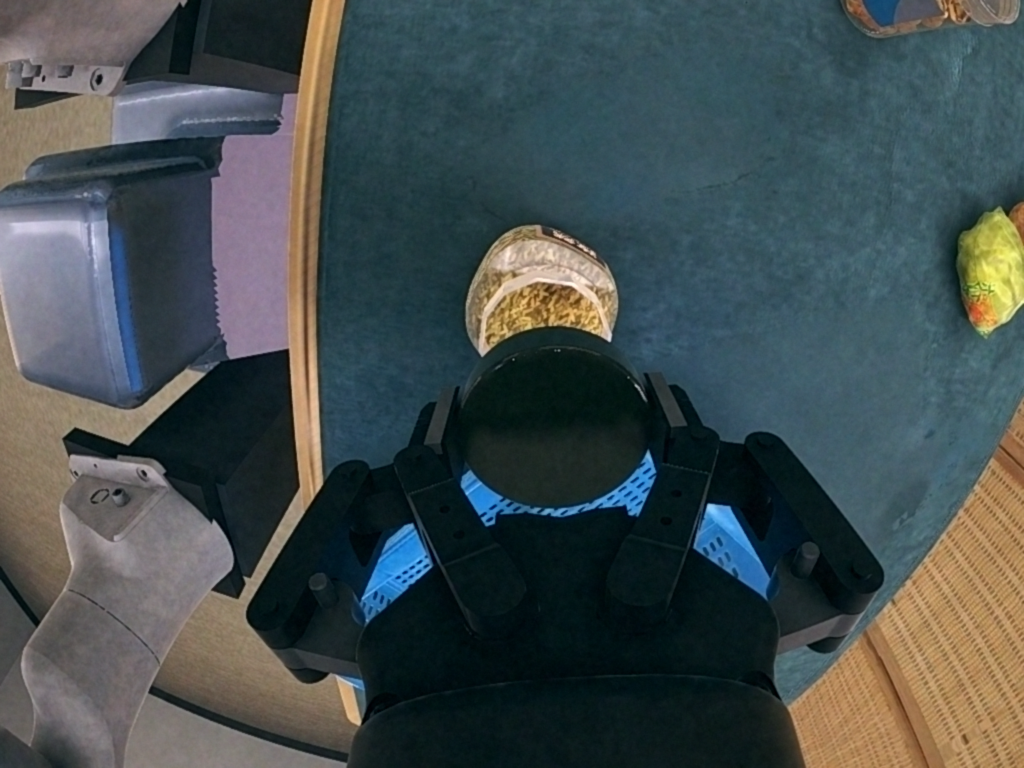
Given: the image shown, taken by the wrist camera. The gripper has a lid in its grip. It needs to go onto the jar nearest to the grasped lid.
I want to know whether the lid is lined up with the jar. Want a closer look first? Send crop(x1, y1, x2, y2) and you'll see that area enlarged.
crop(380, 230, 670, 520)
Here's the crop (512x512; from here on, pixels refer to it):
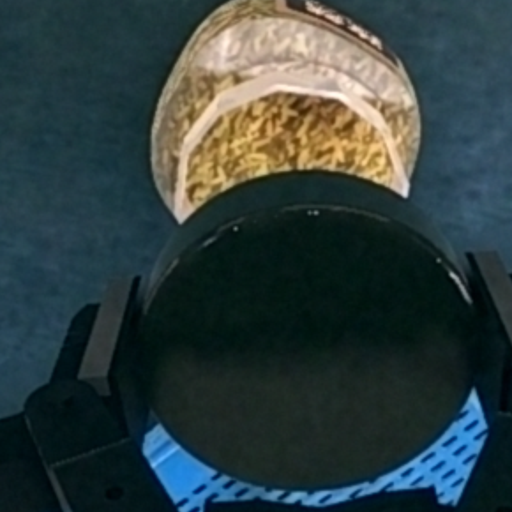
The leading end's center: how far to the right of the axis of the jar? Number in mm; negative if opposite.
0.5
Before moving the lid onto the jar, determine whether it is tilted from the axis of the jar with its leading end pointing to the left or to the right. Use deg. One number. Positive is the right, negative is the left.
1
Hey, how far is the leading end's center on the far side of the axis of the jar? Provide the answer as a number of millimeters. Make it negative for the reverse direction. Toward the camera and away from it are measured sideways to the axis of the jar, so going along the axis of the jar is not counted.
7.5
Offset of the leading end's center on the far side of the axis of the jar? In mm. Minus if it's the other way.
7.5
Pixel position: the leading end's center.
[306, 317]
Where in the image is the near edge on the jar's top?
[278, 85]
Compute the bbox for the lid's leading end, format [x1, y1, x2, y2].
[147, 166, 463, 440]
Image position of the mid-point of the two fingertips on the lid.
[305, 306]
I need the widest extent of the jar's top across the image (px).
233
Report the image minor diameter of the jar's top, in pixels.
214
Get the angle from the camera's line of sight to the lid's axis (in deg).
31
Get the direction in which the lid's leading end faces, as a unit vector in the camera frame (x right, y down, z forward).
[0.04, -0.47, 0.88]
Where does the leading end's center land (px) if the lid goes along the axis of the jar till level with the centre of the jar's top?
[296, 226]
